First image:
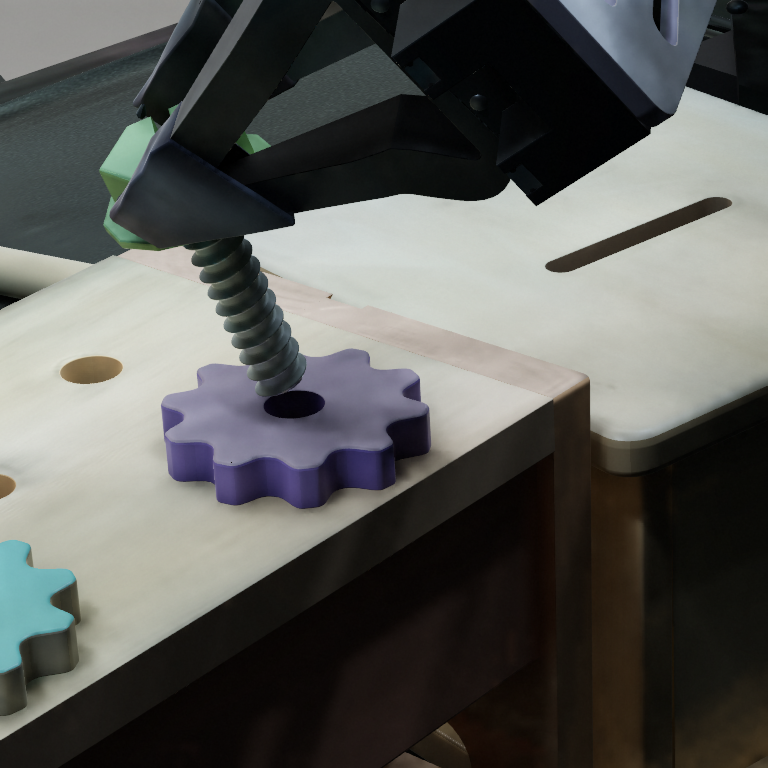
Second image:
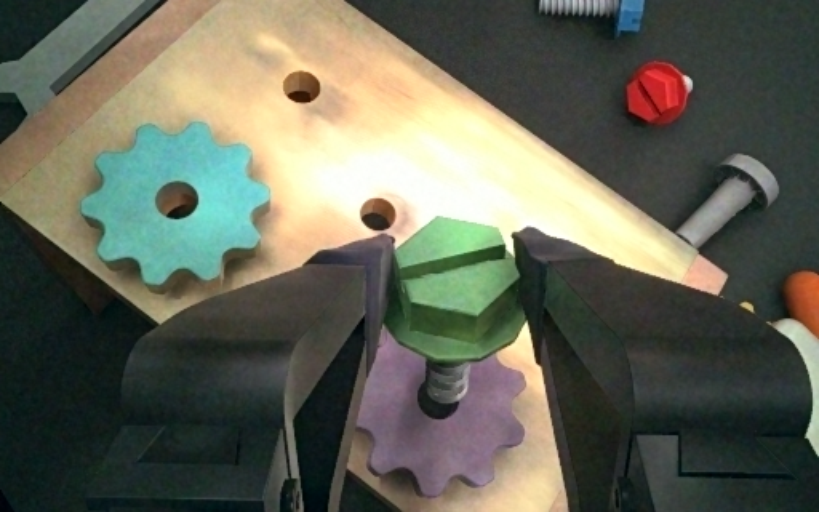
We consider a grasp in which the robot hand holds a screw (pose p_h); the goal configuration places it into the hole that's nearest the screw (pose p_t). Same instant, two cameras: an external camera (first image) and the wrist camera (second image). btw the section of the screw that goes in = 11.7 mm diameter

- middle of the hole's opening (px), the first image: (294, 403)
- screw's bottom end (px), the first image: (281, 383)
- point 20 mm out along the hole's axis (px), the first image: (287, 311)
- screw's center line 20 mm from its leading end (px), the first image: (243, 303)
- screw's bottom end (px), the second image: (444, 387)
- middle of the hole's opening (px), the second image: (438, 397)
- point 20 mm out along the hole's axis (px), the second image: (454, 385)
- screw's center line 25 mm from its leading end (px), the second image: (447, 341)
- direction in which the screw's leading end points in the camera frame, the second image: [0.01, 0.60, 0.80]
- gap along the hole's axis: 0.40 cm
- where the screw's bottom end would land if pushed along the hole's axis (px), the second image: (441, 389)
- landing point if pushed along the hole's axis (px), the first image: (283, 401)
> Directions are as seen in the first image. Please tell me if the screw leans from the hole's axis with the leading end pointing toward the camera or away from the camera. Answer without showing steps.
away
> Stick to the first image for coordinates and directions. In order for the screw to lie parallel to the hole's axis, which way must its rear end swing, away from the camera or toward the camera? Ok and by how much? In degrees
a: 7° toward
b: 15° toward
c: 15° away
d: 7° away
d
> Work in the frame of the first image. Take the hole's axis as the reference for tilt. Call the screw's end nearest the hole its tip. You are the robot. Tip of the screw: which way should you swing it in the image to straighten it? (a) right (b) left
b
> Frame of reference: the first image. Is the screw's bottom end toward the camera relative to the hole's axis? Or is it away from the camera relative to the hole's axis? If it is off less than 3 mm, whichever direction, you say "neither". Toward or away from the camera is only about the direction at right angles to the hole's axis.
neither
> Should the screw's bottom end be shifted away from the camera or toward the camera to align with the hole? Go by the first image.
toward
